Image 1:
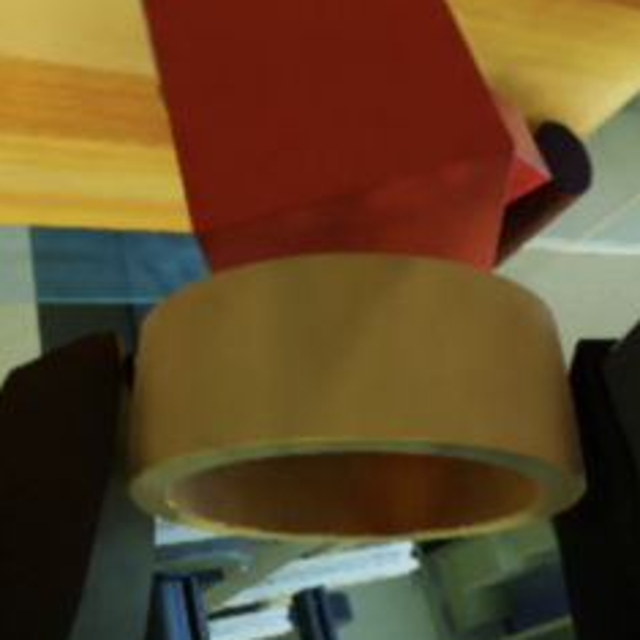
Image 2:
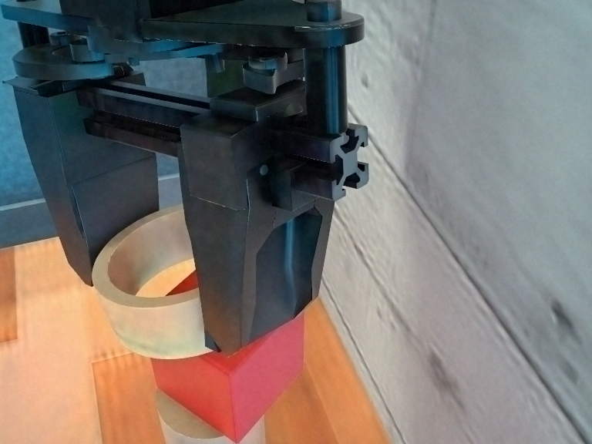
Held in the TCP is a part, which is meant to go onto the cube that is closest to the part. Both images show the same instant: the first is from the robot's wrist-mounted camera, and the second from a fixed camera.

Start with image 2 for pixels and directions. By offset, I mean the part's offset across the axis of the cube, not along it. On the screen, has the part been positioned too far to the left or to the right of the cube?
It has been positioned too far to the left.

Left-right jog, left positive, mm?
-6 mm

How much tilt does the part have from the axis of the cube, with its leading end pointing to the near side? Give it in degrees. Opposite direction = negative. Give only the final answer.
+11

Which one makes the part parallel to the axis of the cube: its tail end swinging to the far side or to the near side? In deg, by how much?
11° to the near side

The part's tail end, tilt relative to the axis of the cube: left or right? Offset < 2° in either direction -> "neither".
left

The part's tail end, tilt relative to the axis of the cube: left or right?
left
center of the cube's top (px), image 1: (362, 262)
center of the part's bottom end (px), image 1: (344, 342)
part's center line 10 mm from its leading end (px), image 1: (349, 446)
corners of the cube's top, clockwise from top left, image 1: (191, 236), (521, 144), (492, 282), (240, 353)
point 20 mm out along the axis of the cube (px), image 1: (431, 468)
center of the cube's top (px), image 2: (223, 306)
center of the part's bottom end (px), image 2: (196, 297)
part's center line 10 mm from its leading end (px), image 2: (184, 265)
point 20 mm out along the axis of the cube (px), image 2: (217, 249)
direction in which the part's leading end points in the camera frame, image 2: [0.19, 0.82, 0.54]
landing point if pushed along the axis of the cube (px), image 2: (198, 312)
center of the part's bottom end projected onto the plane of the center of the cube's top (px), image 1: (329, 293)

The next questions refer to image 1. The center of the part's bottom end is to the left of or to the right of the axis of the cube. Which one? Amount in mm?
4 mm left

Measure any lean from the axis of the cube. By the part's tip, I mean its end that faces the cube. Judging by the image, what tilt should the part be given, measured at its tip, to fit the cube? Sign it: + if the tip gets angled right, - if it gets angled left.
-14°

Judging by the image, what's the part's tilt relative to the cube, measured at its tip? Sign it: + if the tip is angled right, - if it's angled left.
14°
